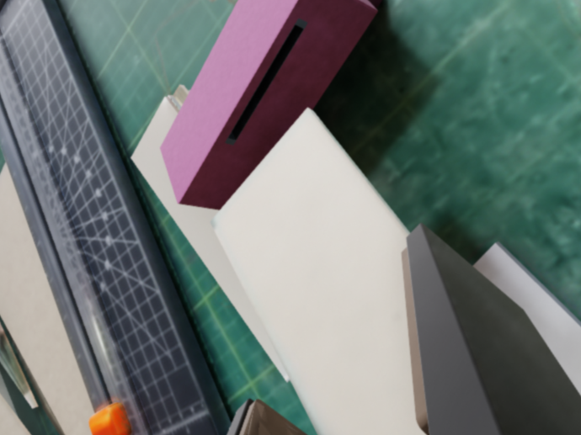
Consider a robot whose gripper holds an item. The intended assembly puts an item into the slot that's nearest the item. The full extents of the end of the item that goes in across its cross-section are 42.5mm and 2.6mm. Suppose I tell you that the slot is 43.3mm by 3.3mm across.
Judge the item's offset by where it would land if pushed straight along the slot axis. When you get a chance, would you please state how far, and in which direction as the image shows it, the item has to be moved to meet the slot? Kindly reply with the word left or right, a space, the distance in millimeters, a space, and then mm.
right 12 mm

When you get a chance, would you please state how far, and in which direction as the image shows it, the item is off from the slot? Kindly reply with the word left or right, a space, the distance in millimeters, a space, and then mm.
left 12 mm

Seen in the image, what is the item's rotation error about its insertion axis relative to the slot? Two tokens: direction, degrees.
clockwise 10.8

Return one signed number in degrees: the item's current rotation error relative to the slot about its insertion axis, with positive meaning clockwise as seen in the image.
10.8

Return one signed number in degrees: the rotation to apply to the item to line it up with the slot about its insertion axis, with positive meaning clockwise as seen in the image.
-10.8

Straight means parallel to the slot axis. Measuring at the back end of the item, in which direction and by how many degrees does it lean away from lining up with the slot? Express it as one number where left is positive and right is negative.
-4.9°
